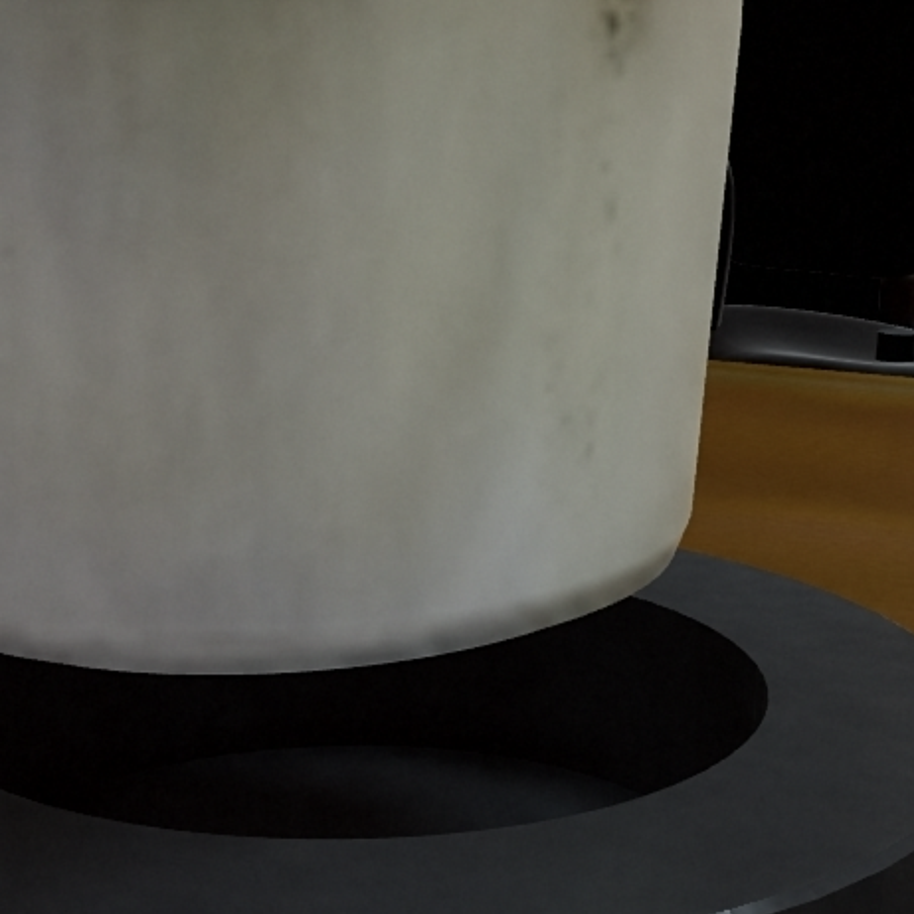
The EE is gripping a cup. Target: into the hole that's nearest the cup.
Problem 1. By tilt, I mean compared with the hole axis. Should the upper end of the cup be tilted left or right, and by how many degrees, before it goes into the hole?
Right, 4 degrees

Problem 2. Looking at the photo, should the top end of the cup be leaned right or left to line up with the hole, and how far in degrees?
Right, 4°

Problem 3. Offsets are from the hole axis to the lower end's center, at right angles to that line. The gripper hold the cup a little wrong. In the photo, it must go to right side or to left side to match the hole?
Right side

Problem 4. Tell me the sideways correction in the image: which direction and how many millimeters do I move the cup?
Right, 5 mm

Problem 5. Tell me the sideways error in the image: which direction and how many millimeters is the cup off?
Left, 5 mm
